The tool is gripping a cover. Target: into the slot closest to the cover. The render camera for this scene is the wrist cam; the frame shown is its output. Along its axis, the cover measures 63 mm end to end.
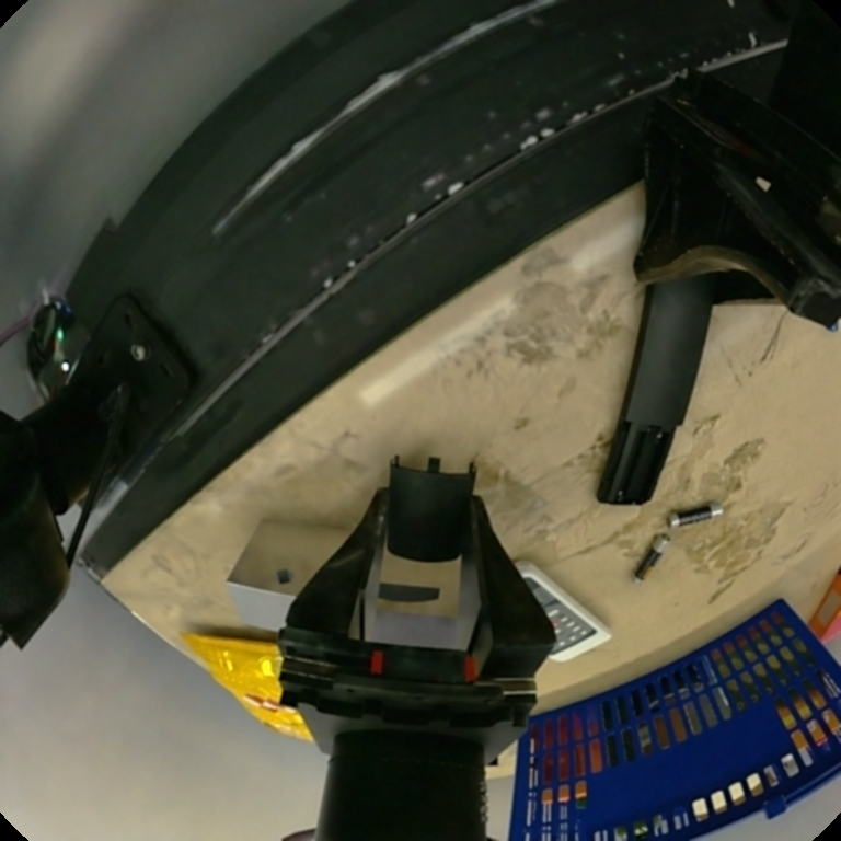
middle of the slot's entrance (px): (400, 593)
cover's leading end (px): (422, 558)
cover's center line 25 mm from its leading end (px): (427, 522)
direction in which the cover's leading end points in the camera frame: [-0.08, 0.89, 0.45]
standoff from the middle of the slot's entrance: 20 mm
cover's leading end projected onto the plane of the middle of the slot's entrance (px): (420, 583)
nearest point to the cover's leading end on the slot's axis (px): (401, 567)
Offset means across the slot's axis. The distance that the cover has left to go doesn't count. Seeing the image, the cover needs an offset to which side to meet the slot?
The left
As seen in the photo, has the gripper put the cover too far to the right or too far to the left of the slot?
It has put it too far to the right.
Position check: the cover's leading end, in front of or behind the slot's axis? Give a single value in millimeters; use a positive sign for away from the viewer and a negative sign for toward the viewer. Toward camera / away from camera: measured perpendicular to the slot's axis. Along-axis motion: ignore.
8
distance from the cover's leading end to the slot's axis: 13 mm
